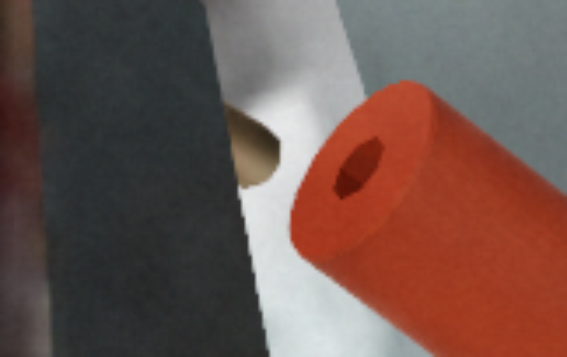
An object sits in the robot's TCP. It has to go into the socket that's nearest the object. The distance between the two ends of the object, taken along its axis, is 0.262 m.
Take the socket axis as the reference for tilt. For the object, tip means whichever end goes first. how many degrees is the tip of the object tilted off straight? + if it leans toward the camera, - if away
-17°
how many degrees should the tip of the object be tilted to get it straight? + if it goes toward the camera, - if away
+17°
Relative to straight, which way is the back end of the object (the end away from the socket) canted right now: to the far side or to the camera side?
Camera side
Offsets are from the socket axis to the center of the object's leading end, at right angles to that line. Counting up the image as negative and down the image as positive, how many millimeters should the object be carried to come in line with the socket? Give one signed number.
-5 mm
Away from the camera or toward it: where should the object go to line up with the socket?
Away from it
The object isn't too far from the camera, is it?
No, it isn't.
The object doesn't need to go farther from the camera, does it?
Yes, it does.
